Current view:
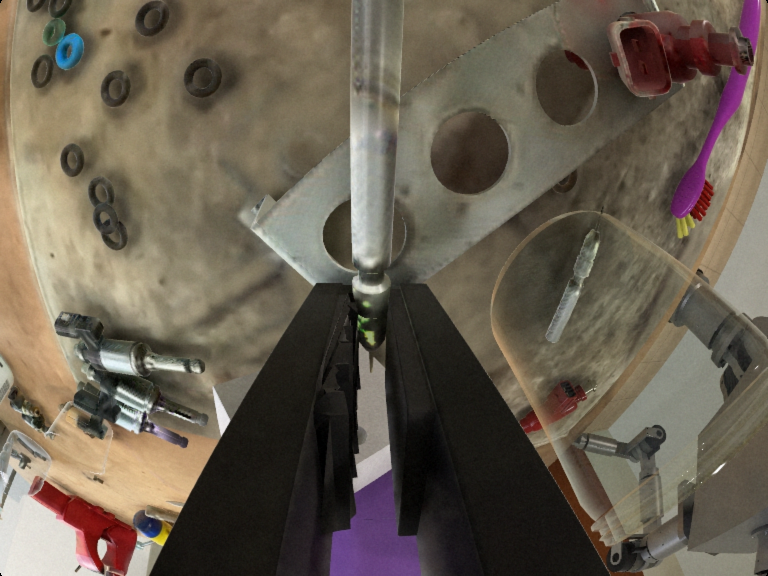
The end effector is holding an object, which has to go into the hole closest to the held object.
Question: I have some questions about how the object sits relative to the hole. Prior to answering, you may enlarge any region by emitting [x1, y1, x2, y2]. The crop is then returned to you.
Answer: [270, 280, 480, 490]
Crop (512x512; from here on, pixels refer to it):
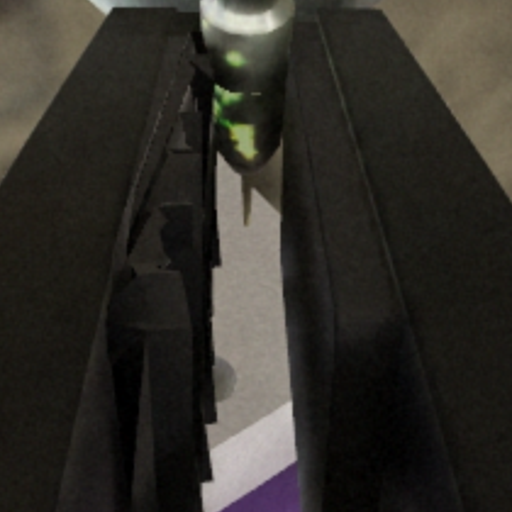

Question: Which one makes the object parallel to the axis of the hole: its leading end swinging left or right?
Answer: Left

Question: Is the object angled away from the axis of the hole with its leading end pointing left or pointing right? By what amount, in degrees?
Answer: Right, 11 degrees

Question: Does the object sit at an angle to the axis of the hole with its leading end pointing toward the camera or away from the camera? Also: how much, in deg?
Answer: Away, 12 degrees

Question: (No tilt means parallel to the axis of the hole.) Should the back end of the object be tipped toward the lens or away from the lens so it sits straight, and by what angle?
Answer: Away from the lens, 12°

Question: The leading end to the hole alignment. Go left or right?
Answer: Right

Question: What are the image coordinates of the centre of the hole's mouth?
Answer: (209, 377)

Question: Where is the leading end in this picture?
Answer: (246, 227)

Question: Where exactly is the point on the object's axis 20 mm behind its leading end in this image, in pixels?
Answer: (247, 107)

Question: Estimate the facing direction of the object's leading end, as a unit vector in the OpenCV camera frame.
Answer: [-0.03, 0.76, 0.64]

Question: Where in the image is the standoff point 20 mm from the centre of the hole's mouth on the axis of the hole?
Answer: (242, 293)

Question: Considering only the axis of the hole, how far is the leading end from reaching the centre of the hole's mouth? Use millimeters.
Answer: 31.6 mm

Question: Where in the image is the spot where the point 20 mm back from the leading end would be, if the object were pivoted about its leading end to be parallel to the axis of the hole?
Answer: (294, 90)

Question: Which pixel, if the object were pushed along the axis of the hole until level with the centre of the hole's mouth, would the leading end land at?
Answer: (194, 375)

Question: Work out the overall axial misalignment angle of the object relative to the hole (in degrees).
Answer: 16 degrees

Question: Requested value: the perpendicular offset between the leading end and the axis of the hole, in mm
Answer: 2.2 mm
